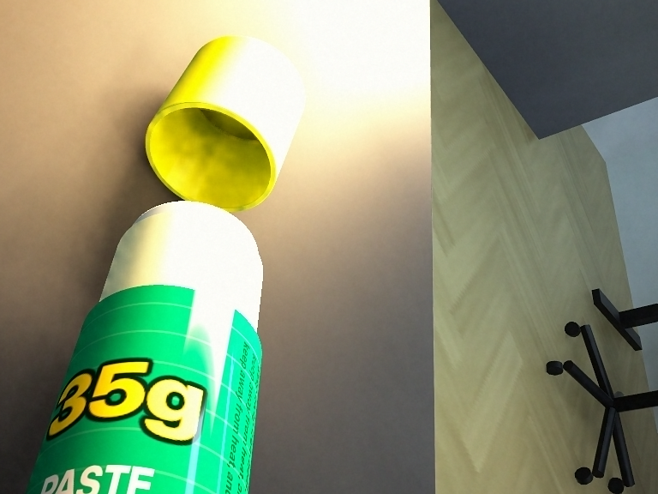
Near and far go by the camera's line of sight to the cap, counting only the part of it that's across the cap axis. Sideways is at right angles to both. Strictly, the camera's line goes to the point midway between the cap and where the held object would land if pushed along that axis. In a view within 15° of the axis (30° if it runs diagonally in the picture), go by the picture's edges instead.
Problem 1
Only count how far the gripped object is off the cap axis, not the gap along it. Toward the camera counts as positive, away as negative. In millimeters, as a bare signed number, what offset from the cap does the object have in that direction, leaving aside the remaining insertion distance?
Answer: 5.6

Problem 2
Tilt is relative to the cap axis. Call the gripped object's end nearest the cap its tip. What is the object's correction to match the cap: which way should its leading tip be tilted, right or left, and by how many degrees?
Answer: Right, 8.7 degrees

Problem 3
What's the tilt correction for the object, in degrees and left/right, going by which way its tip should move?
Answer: 8.7° right

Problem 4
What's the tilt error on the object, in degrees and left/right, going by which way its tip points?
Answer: 8.7° left

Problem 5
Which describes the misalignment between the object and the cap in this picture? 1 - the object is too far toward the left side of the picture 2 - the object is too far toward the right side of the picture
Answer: 2

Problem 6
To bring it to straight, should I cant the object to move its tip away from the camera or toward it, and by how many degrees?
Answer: Tip toward the camera, 7.9°

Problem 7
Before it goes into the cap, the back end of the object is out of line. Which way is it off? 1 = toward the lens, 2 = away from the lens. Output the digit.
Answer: 1
